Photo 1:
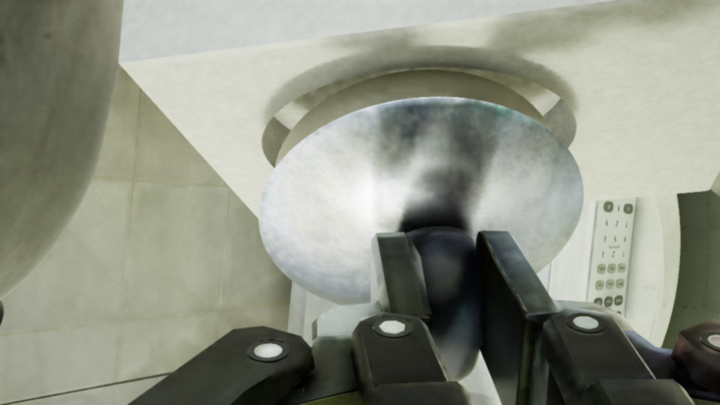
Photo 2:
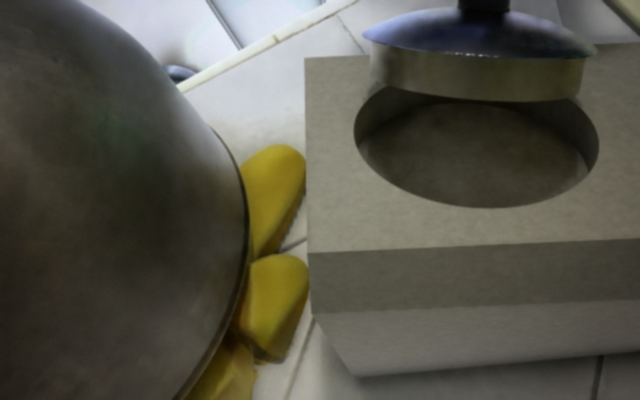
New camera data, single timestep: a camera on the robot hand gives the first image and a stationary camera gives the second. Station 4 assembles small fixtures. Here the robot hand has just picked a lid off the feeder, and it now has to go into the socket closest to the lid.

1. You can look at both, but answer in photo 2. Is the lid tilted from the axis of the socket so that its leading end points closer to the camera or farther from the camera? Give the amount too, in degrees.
21° closer
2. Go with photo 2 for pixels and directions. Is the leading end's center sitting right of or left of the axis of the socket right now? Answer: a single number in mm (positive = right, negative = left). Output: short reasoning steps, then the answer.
Leading end at [472, 79], socket at [473, 129]
Gap along the axis ≈ 13.3 mm
Pushed straight in, it lands at [468, 114]
Its miss has a component of 6.9 px left
Scale that way ≈ 3.04 px/mm
Offset = 6.9 / 3.04 = 2.3 mm
So: -2.3
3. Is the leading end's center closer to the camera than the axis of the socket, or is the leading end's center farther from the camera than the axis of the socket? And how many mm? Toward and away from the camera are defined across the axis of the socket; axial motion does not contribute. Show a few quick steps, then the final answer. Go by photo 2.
Photo 2: leading end at [472, 79], socket at [473, 129]
Photo 1: leading end at [415, 180], socket at [417, 145]
Let g be the gap along the axis, d the offset away from photo 2's camera, and s the offset to the right in photo 2
s ≈ -2.3 mm
In photo 2 it looks 16.2 mm out along the axis: 0.83 g + 0.56 d = 16.2
In photo 1 it looks 8.2 mm out along the axis: 0.91 g - 0.41 d + 0.06 s = 8.2
Solving: g = 13.3 mm, d = 9.2 mm
So: 9.2 mm farther
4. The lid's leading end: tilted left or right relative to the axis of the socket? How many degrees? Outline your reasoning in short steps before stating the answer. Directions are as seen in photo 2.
Leading end at [472, 79]
20 mm back along its center line: [479, 17]
If it were straight, that would be at [478, 23]
The difference has a component of 0.3 px right
At about 3.24 px/mm, that's 0.3 / 3.24 = 0.1 mm
Its back end leans asin(0.1 / 20) = 0° that way
So: 0°
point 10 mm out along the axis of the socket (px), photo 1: [419, 182]
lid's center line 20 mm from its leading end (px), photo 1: [424, 245]
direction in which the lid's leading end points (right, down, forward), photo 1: [-0.05, -0.74, 0.67]
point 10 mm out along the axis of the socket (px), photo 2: [476, 104]
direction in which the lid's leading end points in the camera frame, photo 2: [-0.05, 0.94, 0.34]
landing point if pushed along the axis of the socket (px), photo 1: [412, 130]
